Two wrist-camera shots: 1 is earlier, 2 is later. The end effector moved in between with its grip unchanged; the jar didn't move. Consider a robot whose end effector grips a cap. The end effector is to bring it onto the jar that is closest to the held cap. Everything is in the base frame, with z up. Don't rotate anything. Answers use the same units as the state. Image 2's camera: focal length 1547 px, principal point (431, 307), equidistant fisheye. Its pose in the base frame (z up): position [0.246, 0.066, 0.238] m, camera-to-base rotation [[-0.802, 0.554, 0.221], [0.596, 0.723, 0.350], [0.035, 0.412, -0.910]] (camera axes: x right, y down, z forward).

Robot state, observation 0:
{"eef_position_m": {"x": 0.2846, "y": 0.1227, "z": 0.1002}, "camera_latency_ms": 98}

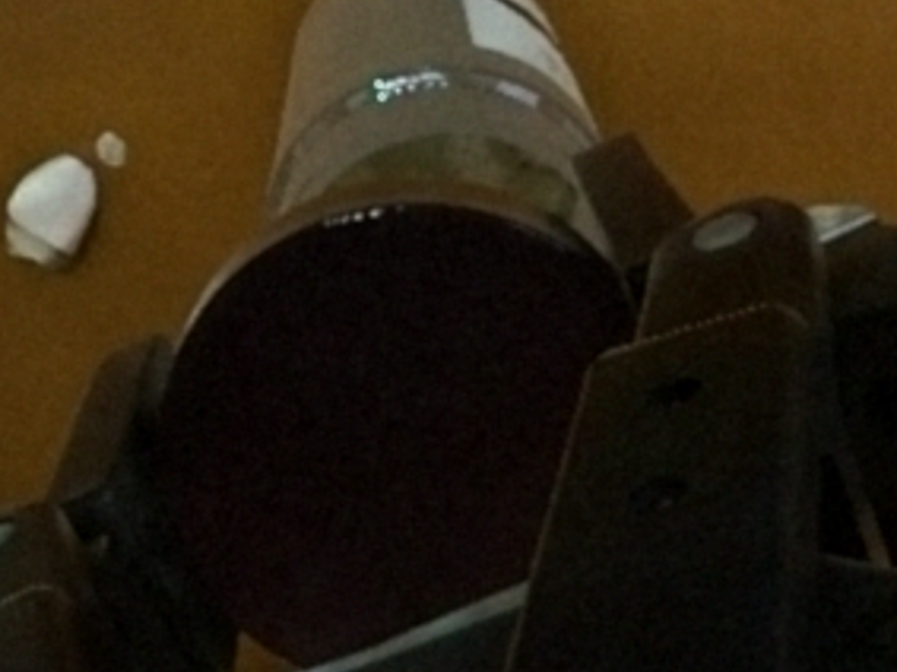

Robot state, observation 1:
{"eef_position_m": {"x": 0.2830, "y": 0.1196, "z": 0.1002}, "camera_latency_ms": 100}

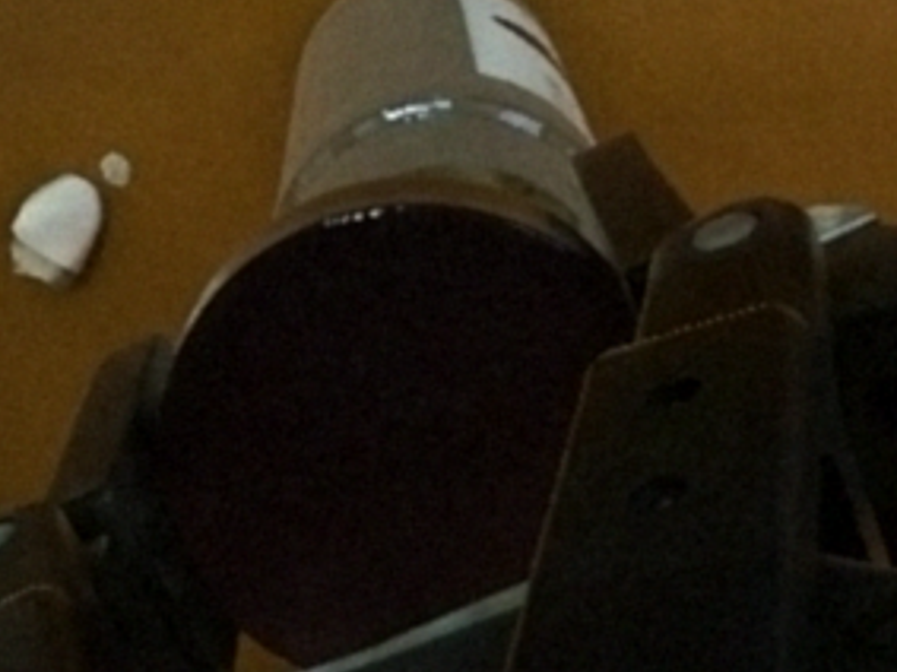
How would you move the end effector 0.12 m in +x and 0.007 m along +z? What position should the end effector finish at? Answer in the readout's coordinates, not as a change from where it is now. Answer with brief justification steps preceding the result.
Now at {"x": 0.2830, "y": 0.1196, "z": 0.1002}
Move by {"x": 0.1200, "y": 0.0000, "z": 0.0070}
x: 0.2830 + 0.1200 = 0.4030
y: 0.1196 + 0.0000 = 0.1196
z: 0.1002 + 0.0070 = 0.1072
Answer: {"x": 0.4030, "y": 0.1196, "z": 0.1072}
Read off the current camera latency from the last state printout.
100 ms
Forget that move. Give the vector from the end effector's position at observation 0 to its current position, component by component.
{"x": -0.0016, "y": -0.0031, "z": 0.0000}
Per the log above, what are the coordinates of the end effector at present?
{"x": 0.2830, "y": 0.1196, "z": 0.1002}
